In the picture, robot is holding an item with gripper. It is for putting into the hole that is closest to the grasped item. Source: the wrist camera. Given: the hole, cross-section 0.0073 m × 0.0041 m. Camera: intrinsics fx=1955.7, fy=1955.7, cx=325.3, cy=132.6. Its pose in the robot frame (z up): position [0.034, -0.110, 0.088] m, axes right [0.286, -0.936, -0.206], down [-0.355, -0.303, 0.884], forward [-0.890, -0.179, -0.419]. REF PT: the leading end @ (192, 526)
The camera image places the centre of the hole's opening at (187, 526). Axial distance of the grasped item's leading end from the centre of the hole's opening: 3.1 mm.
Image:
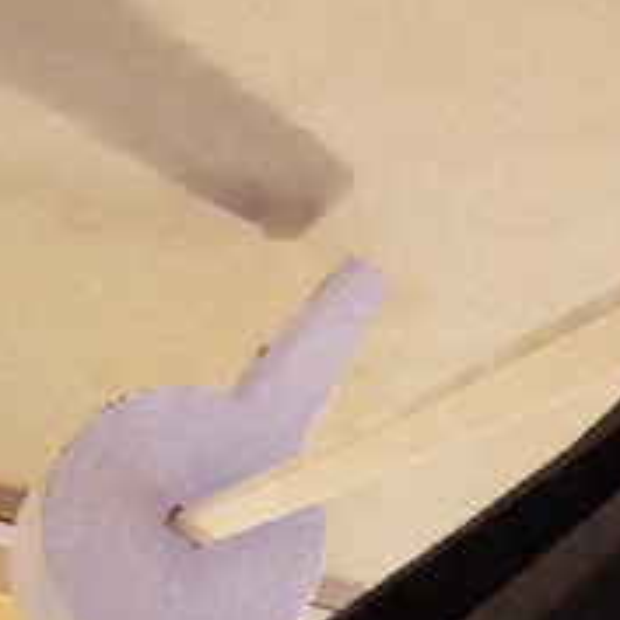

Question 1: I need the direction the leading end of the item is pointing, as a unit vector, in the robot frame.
[-1.00, -0.01, -0.08]
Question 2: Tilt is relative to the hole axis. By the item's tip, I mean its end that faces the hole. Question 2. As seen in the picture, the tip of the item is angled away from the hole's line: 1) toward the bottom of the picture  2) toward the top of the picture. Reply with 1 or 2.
2
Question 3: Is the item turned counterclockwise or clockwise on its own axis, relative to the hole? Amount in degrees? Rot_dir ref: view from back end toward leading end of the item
1.4° counterclockwise
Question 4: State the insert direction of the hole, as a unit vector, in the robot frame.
[-1.00, 0.00, 0.00]
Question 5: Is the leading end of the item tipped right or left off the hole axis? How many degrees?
1.3° right
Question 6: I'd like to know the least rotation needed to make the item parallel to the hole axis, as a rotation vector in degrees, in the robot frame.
[0, 5, 0]
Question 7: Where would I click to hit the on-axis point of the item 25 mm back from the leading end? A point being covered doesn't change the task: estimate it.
(226, 510)
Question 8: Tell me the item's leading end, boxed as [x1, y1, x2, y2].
[172, 507, 213, 545]
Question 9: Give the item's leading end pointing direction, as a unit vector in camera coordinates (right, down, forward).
[-0.26, 0.28, 0.92]
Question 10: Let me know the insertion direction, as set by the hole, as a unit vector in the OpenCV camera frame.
[-0.29, 0.36, 0.89]
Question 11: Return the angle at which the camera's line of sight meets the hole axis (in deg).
16.2
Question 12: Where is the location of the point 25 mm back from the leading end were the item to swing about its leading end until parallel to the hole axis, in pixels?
(230, 497)
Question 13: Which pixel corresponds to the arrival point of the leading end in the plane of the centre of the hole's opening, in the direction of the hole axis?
(188, 530)
